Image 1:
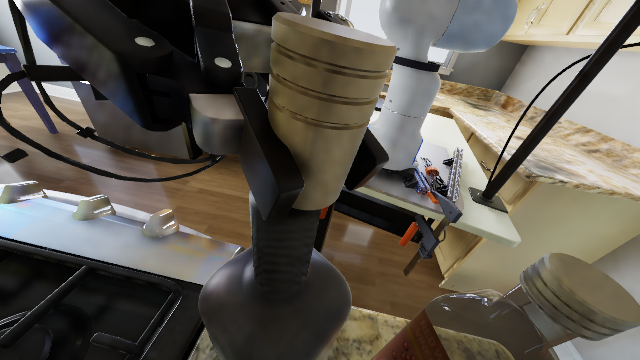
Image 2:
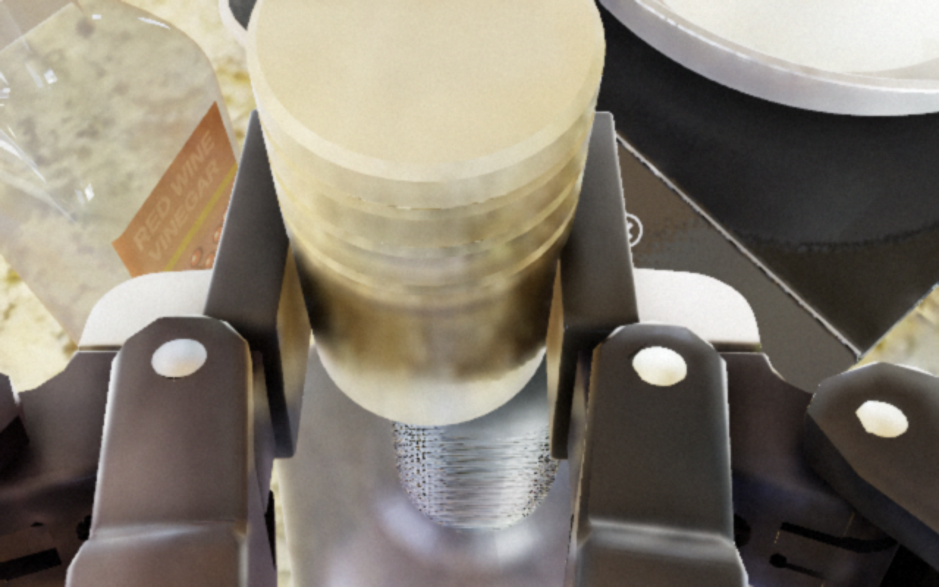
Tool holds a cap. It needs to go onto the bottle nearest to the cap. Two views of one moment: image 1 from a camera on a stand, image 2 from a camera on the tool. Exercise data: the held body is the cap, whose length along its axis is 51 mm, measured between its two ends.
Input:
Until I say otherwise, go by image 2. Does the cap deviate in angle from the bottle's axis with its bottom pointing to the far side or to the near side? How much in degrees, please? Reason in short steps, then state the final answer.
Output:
Bottom at (431, 316)
50 mm back along its center line: (426, 36)
If it were straight, that would be at (424, 83)
The difference has a component of 48.1 px to the far side
At about 9.6 px/mm, that's 48.1 / 9.6 = 5.0 mm
Its top leans asin(5.0 / 50) = 6° that way, so its bottom points to the near side
=> near side, 6 degrees
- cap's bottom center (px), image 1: (304, 181)
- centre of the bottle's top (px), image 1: (287, 194)
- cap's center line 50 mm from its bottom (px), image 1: (336, 33)
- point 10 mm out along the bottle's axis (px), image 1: (289, 173)
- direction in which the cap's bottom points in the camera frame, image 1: [-0.21, 0.74, 0.64]
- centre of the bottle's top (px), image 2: (487, 330)
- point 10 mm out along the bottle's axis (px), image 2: (490, 299)
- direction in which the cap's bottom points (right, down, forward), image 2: [-0.02, 0.50, 0.86]
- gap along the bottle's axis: 4.1 mm
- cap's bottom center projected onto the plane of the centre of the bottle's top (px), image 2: (432, 329)
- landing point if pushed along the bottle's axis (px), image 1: (303, 189)

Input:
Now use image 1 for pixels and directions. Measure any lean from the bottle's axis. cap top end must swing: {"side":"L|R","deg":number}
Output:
{"side":"L","deg":3}

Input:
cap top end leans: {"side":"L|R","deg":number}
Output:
{"side":"R","deg":3}
